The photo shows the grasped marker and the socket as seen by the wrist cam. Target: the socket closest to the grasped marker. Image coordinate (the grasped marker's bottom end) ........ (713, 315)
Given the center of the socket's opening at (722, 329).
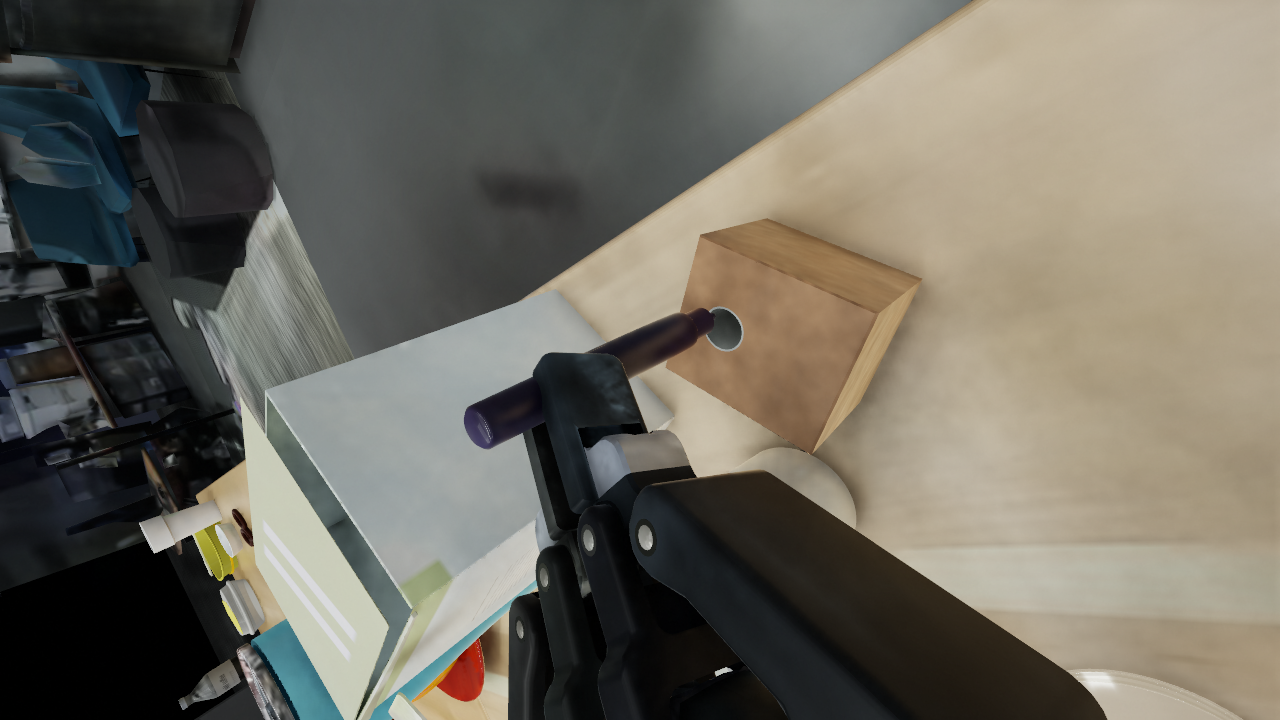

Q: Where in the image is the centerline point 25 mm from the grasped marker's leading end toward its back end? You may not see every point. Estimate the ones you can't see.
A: (672, 335)
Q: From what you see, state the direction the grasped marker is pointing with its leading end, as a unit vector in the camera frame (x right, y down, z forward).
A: [0.62, -0.31, 0.72]
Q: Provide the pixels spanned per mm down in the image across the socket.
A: 2.9
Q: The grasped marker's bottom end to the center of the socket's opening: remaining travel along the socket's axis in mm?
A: 1.3 mm
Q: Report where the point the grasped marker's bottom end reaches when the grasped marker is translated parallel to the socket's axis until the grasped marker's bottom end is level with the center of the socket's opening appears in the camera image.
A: (715, 314)
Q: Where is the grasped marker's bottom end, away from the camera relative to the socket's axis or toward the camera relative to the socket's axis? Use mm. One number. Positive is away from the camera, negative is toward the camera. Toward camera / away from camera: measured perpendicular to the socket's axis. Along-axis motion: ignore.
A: 0.0
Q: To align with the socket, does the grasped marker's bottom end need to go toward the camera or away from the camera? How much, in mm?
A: 0.0 mm
